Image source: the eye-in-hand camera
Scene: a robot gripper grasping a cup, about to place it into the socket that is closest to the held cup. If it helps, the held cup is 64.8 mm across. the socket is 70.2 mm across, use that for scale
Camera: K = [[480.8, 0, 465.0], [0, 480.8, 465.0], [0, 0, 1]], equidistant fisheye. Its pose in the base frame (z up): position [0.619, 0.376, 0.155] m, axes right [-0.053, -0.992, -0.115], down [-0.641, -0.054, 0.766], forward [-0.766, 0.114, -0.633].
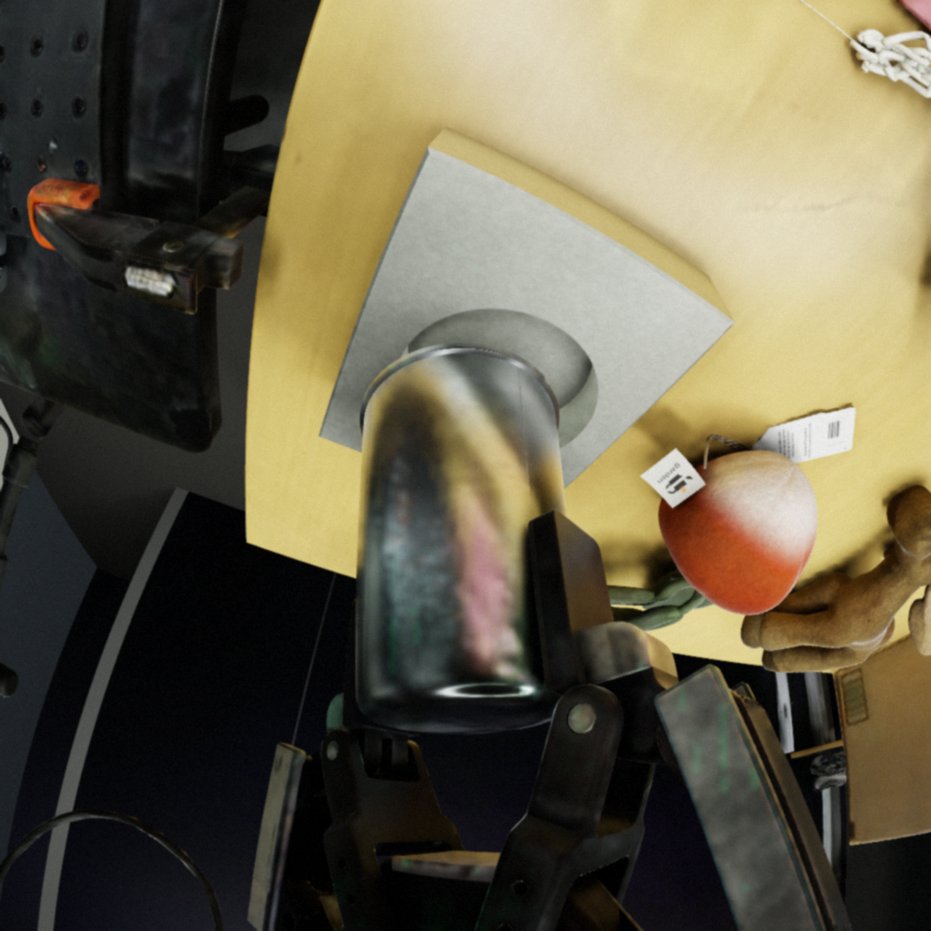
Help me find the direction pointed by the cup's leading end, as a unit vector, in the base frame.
[-0.01, 0.14, -0.99]

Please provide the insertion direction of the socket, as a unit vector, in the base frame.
[0.00, 0.00, -1.00]

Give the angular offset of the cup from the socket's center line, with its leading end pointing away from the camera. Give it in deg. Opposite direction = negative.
2

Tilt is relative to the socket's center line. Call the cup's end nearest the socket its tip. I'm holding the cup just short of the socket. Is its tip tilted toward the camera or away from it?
Away from the camera.

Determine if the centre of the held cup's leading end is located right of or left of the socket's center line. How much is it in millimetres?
left, 11 mm

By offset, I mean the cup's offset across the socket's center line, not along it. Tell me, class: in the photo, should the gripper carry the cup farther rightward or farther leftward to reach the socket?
It should carry it farther rightward.

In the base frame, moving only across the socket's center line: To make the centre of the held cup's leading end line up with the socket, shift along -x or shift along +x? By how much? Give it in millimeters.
0 mm

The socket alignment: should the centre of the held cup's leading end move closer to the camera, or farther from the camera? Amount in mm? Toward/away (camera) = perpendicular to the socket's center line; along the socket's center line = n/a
closer, 2 mm

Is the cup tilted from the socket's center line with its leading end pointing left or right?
left

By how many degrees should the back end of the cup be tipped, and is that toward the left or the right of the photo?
8°, toward the left.

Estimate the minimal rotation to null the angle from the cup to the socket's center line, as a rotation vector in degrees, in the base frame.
[-8, -1, 0]
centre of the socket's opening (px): (495, 395)
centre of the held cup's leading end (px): (459, 424)
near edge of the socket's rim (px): (510, 309)
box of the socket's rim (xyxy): [396, 308, 597, 461]
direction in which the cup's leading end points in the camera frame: [-0.03, -0.76, 0.65]

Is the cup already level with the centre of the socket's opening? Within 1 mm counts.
no
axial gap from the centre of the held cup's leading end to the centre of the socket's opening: 15 mm
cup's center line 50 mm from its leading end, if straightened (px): (436, 561)
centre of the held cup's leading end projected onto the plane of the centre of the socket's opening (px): (464, 395)
